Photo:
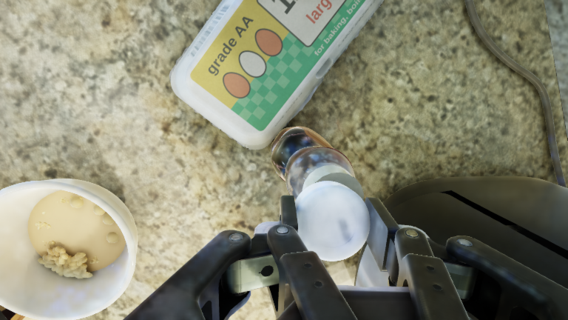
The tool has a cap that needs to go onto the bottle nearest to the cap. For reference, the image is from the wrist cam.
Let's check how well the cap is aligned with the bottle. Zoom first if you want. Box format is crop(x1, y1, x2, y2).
crop(230, 150, 390, 310)
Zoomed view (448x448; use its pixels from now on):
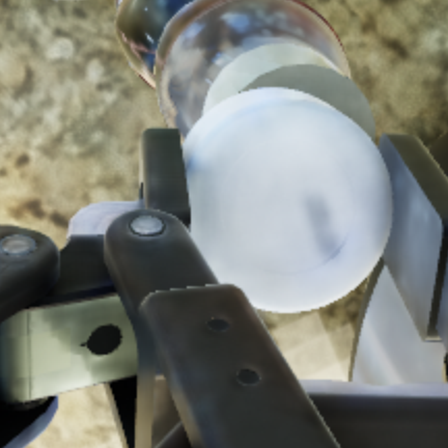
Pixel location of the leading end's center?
[272, 188]
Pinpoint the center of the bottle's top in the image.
[296, 142]
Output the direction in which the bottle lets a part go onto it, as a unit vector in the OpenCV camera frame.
[-0.12, -0.25, 0.96]
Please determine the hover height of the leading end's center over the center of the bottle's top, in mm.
10.7 mm
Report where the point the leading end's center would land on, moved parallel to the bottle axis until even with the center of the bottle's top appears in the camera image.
[259, 166]
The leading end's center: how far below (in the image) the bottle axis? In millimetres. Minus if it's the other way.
5.2
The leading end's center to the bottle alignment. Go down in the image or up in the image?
up
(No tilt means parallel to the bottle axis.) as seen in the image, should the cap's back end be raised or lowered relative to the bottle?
it should be lowered.
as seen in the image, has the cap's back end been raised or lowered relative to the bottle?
it's been raised.
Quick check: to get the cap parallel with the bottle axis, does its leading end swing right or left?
left
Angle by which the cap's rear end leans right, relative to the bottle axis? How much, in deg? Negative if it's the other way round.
-6.7
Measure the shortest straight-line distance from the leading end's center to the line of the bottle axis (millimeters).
9.4 mm
